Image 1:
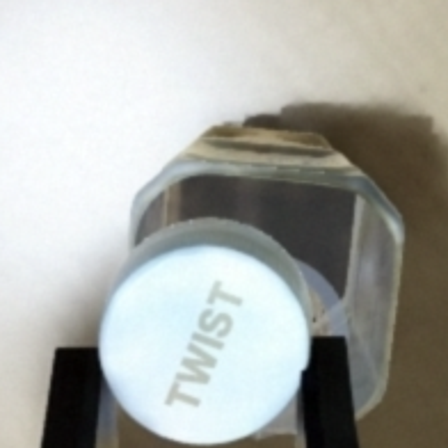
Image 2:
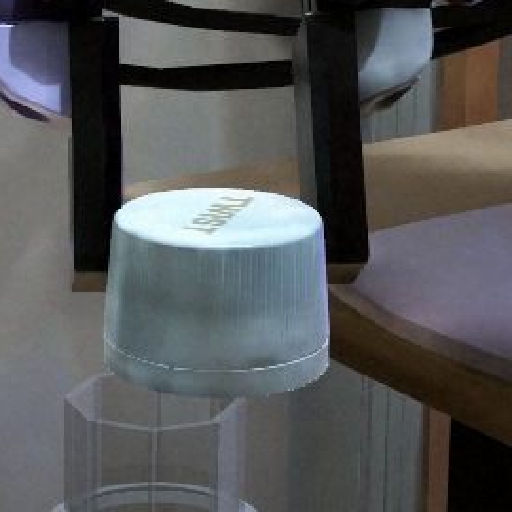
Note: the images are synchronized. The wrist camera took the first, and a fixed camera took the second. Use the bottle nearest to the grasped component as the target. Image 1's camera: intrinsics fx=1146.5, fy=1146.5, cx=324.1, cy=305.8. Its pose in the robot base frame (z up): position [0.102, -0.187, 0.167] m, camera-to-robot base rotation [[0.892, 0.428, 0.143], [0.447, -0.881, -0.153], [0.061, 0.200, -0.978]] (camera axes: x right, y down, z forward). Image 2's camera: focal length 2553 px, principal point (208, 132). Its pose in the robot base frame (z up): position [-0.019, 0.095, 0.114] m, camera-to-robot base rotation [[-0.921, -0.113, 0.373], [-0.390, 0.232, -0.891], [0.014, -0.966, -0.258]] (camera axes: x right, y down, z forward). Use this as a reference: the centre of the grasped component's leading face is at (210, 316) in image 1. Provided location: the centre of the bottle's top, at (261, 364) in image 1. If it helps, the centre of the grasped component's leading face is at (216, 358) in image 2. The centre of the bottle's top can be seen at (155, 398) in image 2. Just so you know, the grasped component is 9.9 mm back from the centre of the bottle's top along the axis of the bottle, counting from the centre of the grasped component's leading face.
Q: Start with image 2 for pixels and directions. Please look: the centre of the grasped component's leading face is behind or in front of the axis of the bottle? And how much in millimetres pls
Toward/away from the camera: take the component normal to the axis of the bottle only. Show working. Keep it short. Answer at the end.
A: Image 2: leading end at (216, 358), bottle at (155, 398)
Image 1: leading end at (210, 316), bottle at (261, 364)
Let g be the gap along the axis, d the offset away from image 2's camera, and s the offset to the right in image 2
s ≈ 8.7 mm
In image 2 it looks 5.7 mm out along the axis: 0.93 g + 0.36 d = 5.7
In image 1 it looks -7.8 mm out along the axis: 0.25 g + 0.97 d - 0.07 s = -7.8
Solving: g = 10.0 mm, d = -10.0 mm
=> In front, 10.0 mm
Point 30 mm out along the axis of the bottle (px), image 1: (263, 416)
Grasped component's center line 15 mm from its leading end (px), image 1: (205, 338)
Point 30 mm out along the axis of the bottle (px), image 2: (157, 204)
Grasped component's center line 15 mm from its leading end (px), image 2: (218, 259)
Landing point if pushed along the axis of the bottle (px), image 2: (215, 423)
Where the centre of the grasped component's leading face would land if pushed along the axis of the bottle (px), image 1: (212, 304)
